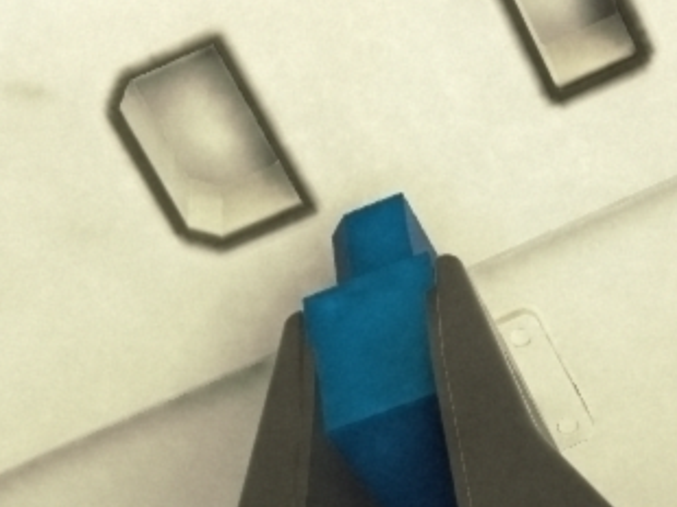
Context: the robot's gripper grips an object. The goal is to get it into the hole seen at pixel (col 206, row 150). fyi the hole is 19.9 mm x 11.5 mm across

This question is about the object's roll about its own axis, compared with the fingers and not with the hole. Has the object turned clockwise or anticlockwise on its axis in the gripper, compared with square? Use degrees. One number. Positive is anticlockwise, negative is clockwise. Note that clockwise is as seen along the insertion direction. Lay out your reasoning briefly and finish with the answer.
Across its leading end, its midline runs from (356, 277) to (435, 248)
Square in the fingers, that would run from (357, 277) to (434, 247)
So it's rolled about 2° clockwise
So: -2

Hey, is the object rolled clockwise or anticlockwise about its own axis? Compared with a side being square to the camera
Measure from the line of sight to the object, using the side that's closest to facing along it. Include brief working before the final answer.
Across its leading end, its midline runs from (356, 277) to (435, 248)
Square to the camera, that would run from (353, 269) to (437, 255)
So it's rolled about 15° anticlockwise
So: anticlockwise

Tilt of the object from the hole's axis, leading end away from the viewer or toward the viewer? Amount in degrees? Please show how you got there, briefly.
Leading end at (395, 262)
20 mm back along its center line: (423, 425)
If it were straight, that would be at (417, 376)
The difference has a component of 54.5 px away from the viewer
At about 9.69 px/mm, that's 54.5 / 9.69 = 5.6 mm
Its rear end leans asin(5.6 / 20) = 16° that way, so its leading end points toward the viewer
So: toward, 16°

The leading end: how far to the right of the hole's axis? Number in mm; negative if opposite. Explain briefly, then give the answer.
Leading end at (395, 262), hole at (206, 150)
Gap along the axis ≈ 12.0 mm
Pushed straight in, it lands at (384, 202)
Its miss has a component of 170.1 px to the right
Scale that way ≈ 10.21 px/mm
Offset = 170.1 / 10.21 = 16.7 mm
So: 16.7

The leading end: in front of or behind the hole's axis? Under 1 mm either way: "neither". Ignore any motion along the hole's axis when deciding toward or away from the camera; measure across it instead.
behind

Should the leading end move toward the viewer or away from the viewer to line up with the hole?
toward

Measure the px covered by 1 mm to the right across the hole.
10.3

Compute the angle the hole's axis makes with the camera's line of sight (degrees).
27°

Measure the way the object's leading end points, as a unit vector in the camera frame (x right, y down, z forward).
[-0.09, -0.67, 0.74]

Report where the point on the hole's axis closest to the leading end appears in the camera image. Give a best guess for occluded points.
(209, 209)

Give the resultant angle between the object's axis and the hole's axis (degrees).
16°
